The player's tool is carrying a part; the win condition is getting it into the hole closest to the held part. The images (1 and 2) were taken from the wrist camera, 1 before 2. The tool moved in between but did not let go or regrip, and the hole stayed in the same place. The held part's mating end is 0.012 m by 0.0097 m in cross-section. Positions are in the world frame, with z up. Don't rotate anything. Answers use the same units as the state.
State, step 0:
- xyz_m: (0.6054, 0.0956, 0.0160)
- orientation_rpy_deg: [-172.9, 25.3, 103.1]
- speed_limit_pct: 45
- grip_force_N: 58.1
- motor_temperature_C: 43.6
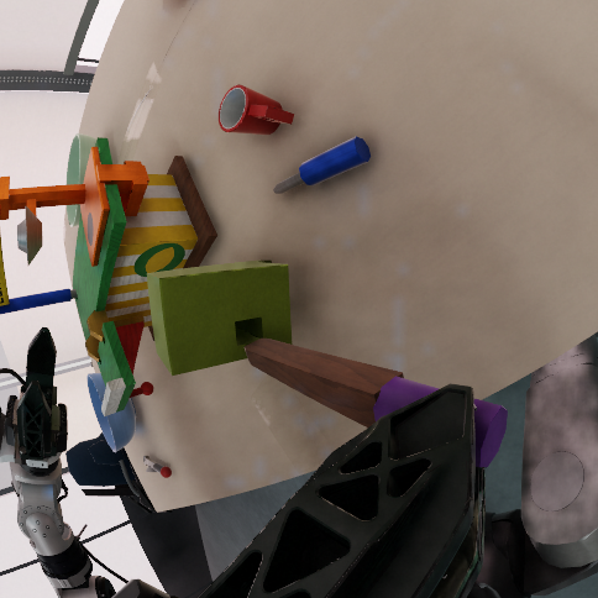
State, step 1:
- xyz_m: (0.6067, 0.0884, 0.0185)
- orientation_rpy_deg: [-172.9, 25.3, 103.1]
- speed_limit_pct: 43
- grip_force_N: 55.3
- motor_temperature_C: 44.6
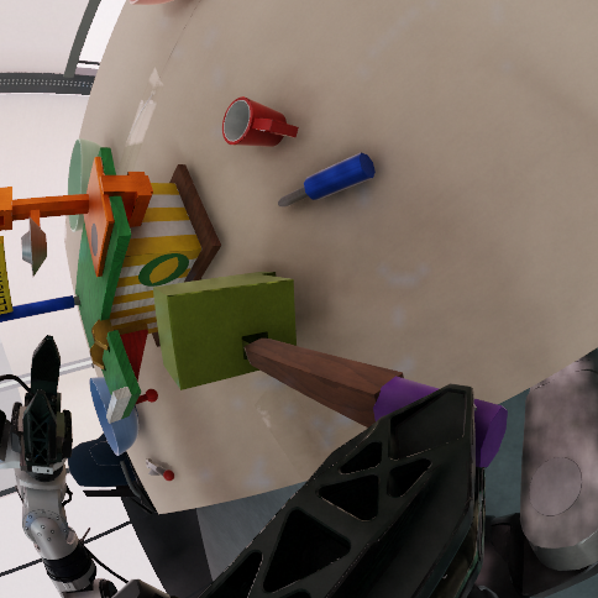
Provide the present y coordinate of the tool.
0.0884 m
